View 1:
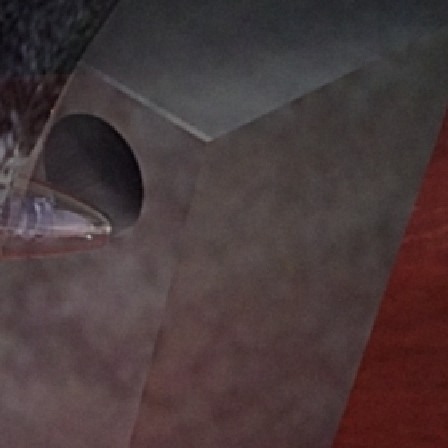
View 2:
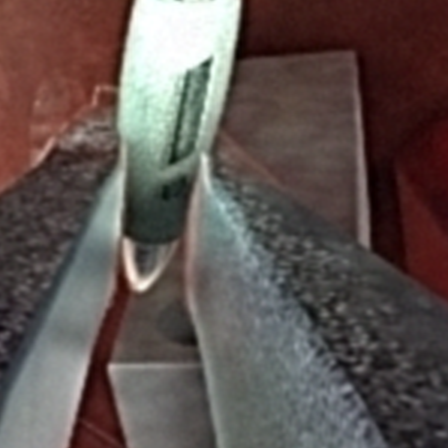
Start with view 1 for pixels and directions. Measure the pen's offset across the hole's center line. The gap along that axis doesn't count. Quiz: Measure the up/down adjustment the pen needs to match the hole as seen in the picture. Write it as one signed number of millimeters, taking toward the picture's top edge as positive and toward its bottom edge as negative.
+4.7 mm
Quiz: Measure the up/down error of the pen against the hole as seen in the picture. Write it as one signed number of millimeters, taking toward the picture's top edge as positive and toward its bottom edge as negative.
-4.7 mm
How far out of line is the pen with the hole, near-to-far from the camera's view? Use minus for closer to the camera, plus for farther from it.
-5.5 mm
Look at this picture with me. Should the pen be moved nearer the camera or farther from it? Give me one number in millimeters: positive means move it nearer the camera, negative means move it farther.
-5.5 mm
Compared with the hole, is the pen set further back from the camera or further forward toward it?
Further forward
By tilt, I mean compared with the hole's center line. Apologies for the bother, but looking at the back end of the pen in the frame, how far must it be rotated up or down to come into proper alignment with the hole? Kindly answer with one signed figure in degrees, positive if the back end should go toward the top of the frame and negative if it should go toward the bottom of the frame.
-27°
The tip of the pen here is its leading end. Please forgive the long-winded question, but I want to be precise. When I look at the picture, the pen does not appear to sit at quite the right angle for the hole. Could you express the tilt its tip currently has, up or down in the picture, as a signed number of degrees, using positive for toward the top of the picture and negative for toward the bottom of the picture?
-27°
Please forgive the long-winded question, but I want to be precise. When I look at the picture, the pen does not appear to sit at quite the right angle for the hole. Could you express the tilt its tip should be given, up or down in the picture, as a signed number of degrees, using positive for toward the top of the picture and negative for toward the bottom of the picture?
+27°
